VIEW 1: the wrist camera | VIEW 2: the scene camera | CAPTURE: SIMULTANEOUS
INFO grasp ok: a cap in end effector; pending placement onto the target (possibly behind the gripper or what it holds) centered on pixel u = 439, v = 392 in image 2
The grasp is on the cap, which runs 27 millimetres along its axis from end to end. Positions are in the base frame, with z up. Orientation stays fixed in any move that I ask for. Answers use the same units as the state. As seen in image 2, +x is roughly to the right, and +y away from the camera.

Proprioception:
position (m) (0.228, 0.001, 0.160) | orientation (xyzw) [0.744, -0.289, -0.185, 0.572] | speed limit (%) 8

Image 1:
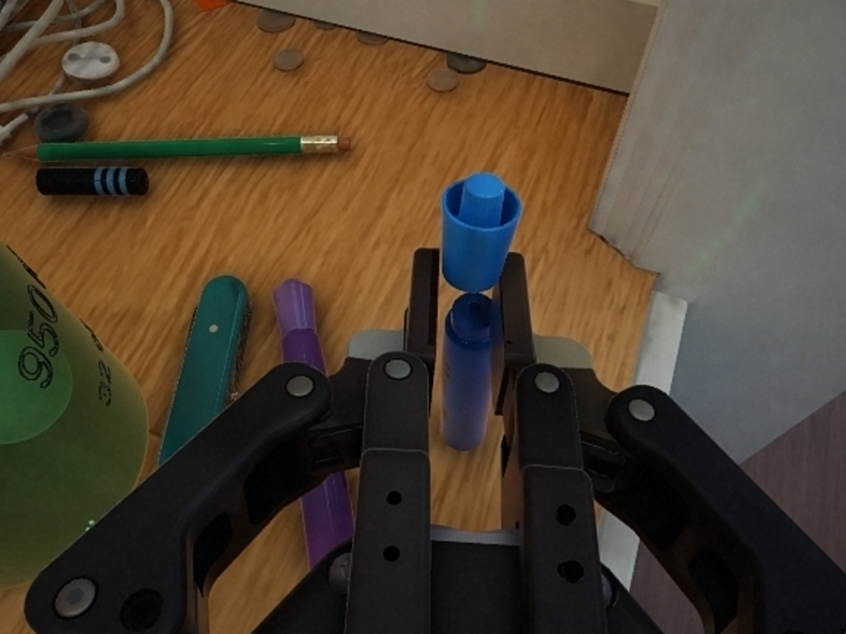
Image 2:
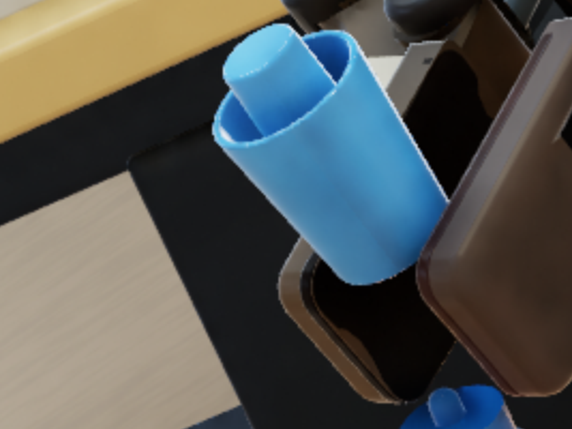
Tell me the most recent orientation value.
[0.744, -0.289, -0.185, 0.572]

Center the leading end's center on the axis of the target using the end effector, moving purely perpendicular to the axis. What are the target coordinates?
(0.226, 0.001, 0.160)

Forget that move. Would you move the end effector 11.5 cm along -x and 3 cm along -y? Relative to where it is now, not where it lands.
(-0.115, -0.030, 0.000)
